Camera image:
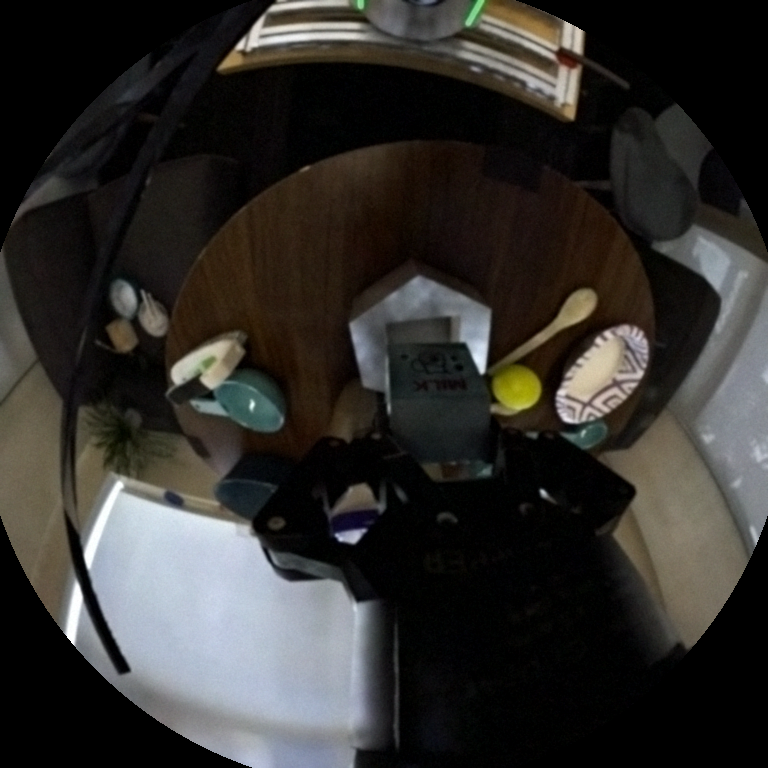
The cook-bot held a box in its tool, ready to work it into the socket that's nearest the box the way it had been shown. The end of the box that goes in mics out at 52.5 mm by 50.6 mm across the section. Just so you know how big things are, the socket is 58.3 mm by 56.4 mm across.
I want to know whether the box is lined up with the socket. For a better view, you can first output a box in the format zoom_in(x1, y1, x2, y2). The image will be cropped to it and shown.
zoom_in(310, 260, 530, 480)
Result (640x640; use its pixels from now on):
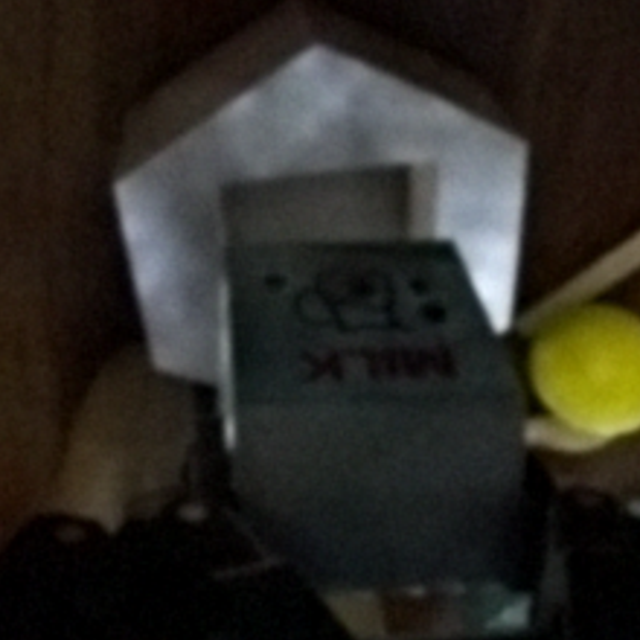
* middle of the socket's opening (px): [331, 262]
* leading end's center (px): [330, 325]
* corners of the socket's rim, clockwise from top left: [211, 183], [439, 160], [431, 330], [236, 353]
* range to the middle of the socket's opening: 22.1 cm
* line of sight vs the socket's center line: 35°
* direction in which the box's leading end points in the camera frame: [-0.03, -0.65, 0.76]
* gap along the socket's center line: 31.9 mm
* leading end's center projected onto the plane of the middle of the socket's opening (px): [313, 251]
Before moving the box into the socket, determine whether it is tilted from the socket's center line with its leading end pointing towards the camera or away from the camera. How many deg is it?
1° away
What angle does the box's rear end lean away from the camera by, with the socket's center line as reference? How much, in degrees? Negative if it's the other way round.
-1
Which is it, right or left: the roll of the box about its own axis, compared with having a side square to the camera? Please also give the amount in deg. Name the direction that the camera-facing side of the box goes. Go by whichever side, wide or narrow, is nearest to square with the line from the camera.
15° right
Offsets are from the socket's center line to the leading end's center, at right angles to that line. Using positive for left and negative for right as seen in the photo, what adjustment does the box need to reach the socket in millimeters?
-4.1 mm
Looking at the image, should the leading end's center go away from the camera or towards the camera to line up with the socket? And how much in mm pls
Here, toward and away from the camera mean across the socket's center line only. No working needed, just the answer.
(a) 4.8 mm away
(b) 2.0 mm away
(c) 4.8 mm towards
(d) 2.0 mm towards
a
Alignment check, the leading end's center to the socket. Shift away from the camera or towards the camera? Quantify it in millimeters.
4.8 mm away
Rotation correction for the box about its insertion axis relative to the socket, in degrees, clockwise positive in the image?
-7
